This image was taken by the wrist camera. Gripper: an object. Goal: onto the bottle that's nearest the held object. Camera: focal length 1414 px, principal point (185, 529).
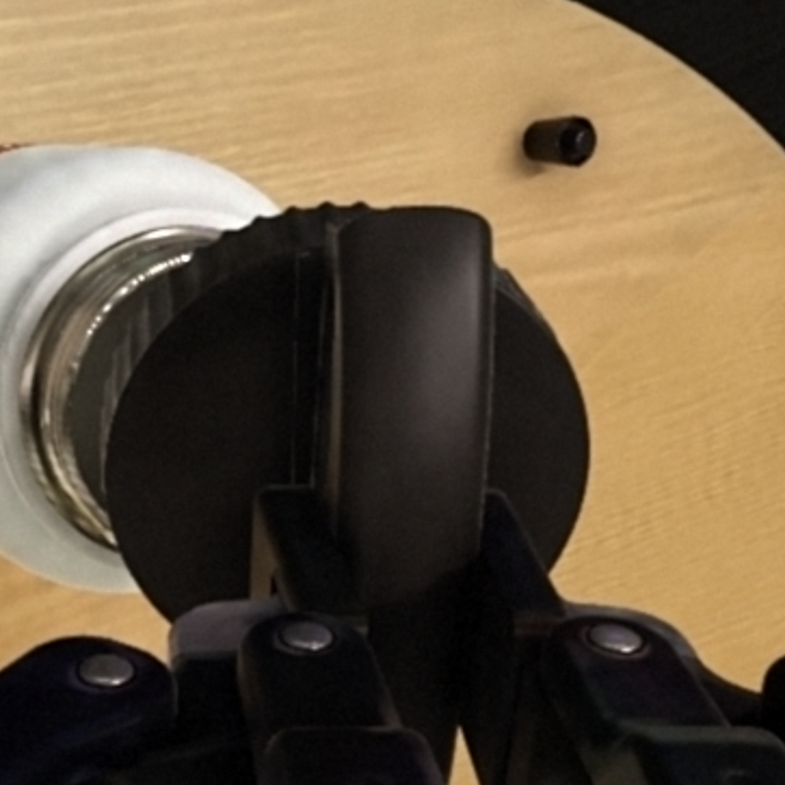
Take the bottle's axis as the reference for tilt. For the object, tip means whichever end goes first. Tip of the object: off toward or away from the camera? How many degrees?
Away, 15°

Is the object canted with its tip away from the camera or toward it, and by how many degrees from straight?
Tip away from the camera, 15°

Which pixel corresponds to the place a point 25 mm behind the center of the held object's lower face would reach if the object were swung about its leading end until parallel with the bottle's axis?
(418, 458)

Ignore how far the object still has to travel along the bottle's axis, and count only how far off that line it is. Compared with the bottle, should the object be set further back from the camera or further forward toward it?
Further back

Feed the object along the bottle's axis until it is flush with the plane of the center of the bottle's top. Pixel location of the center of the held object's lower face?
(215, 381)

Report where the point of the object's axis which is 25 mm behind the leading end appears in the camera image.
(352, 495)

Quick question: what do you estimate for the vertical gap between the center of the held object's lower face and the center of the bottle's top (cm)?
4.26

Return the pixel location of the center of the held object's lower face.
(330, 425)

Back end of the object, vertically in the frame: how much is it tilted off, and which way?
19°, down

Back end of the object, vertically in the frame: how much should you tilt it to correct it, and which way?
19°, up

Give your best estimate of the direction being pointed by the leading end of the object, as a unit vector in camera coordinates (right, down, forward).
[-0.03, -0.45, 0.89]

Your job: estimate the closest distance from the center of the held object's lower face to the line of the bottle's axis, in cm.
0.56
